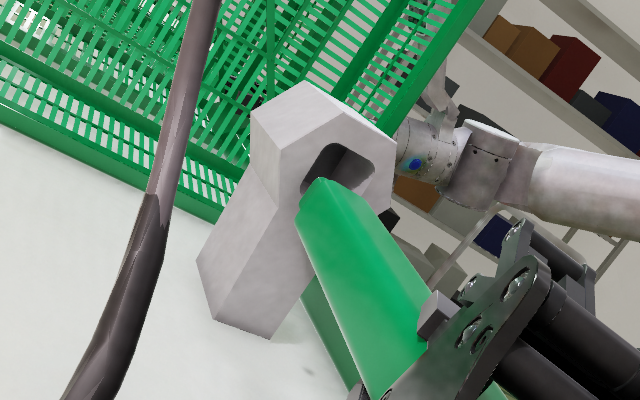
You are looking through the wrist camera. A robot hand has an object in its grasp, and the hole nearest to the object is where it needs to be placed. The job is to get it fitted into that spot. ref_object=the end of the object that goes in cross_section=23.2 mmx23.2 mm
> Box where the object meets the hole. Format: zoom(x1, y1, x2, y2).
zoom(220, 90, 480, 350)
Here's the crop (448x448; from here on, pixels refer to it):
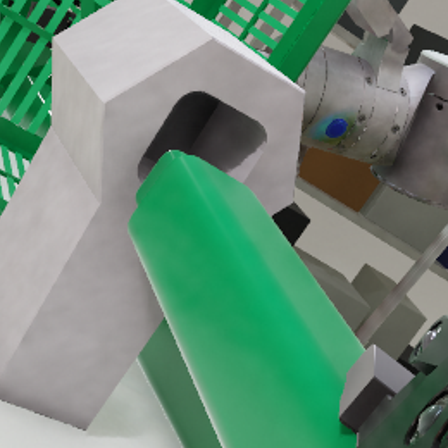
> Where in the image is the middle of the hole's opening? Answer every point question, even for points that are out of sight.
(203, 155)
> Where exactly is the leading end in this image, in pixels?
(177, 188)
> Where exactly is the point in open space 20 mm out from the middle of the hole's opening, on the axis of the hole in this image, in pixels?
(233, 189)
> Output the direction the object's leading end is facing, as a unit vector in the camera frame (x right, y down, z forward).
[-0.23, -0.41, 0.88]
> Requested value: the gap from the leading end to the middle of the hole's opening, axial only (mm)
5.8
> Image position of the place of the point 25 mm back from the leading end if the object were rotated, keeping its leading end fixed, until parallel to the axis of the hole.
(214, 235)
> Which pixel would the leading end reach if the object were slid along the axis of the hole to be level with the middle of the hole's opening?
(169, 178)
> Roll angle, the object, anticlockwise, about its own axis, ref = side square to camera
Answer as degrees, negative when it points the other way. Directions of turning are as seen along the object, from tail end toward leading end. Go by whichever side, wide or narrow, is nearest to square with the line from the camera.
27
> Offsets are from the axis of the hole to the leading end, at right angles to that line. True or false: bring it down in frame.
False
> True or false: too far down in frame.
True
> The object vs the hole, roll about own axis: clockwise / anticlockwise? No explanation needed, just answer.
Clockwise
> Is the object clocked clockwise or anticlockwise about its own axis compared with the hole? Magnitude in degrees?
2° clockwise
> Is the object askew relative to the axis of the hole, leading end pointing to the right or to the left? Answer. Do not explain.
Right
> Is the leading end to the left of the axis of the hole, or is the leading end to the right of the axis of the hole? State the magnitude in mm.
8.2 mm left
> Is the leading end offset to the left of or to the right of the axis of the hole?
Left
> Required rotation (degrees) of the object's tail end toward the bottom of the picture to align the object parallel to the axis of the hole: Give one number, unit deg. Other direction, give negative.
0
